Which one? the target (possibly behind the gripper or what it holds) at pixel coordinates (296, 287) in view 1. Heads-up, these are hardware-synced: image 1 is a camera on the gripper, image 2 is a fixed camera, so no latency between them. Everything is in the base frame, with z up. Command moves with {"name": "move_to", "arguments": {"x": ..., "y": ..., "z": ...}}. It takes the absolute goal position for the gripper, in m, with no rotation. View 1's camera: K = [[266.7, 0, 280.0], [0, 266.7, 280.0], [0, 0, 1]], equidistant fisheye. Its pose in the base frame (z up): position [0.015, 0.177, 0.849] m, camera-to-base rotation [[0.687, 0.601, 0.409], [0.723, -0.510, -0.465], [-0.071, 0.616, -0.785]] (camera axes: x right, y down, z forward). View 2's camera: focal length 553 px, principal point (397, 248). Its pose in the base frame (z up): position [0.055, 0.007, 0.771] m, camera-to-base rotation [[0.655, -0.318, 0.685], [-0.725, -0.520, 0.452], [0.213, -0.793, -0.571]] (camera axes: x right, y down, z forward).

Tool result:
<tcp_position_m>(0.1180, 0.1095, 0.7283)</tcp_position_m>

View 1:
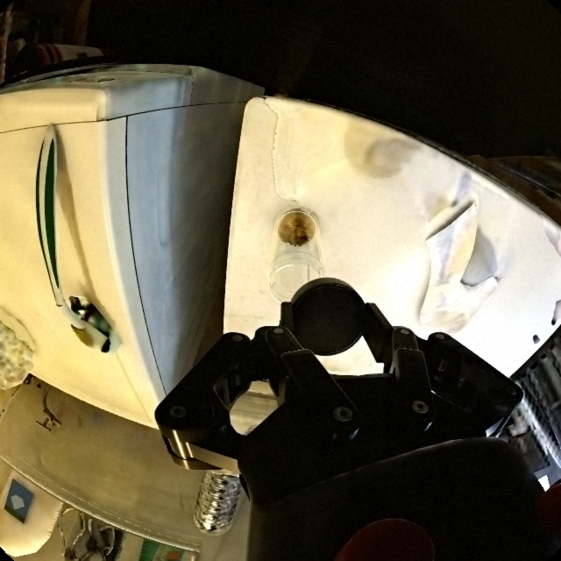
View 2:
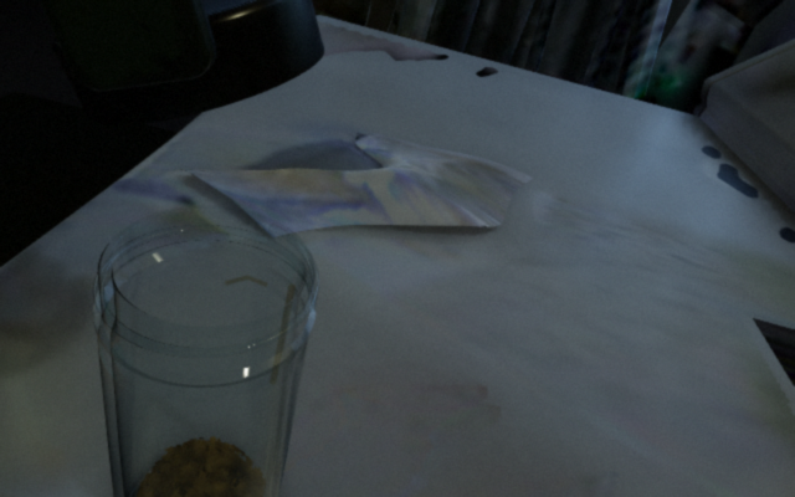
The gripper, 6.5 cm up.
{"name": "move_to", "arguments": {"x": 0.1180, "y": 0.1095, "z": 0.7933}}
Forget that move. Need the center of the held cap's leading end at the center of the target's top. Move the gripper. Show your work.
Now at (0.1180, 0.1095, 0.7283)
Move by (-0.0102, -0.0182, -0.0324)
x: 0.1180 - 0.0102 = 0.1078
y: 0.1095 - 0.0182 = 0.0913
z: 0.7283 - 0.0324 = 0.6959
Answer: {"name": "move_to", "arguments": {"x": 0.1078, "y": 0.0913, "z": 0.6959}}
